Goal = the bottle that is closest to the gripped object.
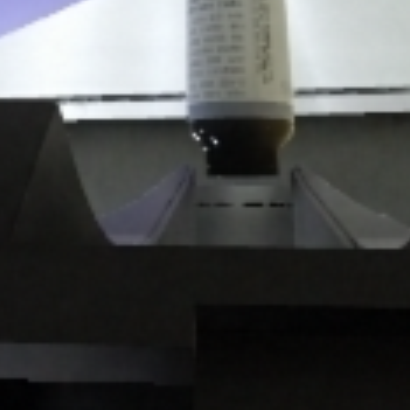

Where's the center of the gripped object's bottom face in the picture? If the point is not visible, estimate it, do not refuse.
(243, 186)
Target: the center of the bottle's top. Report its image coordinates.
(242, 176)
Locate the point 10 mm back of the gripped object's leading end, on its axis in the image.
(244, 242)
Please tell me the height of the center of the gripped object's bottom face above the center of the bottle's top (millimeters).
1.9
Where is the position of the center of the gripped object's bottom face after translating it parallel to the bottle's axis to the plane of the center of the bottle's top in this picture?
(242, 176)
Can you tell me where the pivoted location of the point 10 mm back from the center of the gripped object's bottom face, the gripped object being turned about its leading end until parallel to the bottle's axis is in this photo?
(245, 242)
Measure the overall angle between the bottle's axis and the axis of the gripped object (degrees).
0.9
